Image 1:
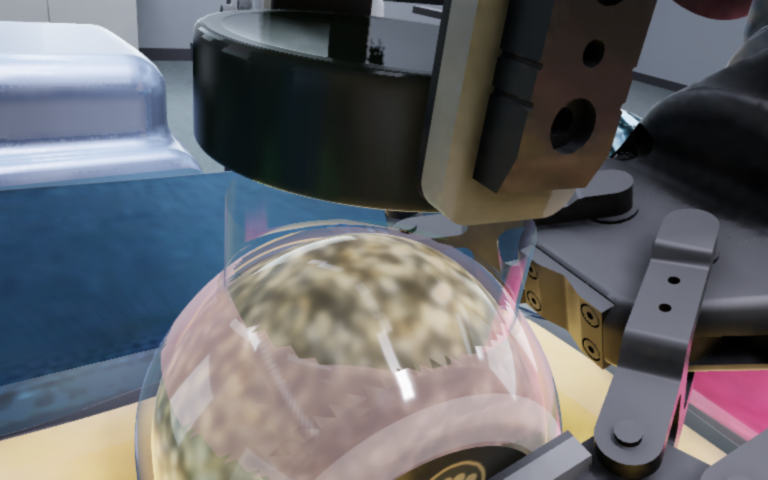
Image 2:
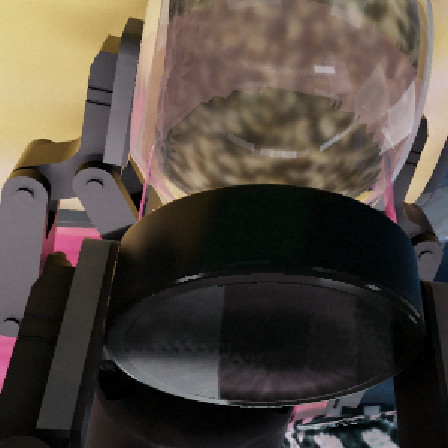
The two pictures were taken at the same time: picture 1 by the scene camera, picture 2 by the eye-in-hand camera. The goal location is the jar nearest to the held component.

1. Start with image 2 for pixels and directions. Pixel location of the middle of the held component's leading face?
(269, 273)

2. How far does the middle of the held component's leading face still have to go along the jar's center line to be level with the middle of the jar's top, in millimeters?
23.1 mm

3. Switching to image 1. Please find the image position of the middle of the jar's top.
(378, 249)

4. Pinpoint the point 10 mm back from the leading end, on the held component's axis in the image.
(385, 86)

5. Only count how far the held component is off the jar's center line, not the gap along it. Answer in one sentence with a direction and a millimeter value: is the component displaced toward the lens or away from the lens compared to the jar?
It is displaced 1.9 mm toward the lens.

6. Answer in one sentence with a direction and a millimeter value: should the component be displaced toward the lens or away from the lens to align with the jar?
It should be displaced 1.9 mm away from the lens.

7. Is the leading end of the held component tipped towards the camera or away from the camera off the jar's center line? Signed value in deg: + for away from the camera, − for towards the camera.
0

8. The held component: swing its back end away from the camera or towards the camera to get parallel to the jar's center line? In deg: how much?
0 deg

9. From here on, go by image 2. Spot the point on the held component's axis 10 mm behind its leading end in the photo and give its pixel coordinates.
(268, 314)

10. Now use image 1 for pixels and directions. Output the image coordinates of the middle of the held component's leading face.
(379, 141)

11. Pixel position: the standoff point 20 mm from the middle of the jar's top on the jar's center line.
(392, 155)

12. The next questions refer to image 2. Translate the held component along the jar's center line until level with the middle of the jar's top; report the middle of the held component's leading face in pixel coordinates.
(272, 190)

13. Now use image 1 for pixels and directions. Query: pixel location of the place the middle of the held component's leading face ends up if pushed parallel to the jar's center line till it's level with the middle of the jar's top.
(364, 252)

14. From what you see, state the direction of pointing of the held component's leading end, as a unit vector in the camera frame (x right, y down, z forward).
[-0.12, 0.89, 0.44]

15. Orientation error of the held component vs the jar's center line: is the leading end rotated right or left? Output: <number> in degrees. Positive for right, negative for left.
+1

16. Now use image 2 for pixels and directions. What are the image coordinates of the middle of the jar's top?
(271, 198)

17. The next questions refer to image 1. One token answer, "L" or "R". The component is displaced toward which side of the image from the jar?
L

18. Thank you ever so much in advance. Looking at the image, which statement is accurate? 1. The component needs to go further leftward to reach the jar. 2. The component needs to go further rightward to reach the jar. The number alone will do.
2

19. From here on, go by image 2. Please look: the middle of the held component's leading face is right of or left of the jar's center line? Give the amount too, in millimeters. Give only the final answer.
0.3 mm right

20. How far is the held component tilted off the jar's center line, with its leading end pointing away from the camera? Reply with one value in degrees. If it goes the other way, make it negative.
+1

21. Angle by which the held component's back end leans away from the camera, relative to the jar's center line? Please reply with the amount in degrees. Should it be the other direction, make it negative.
-1
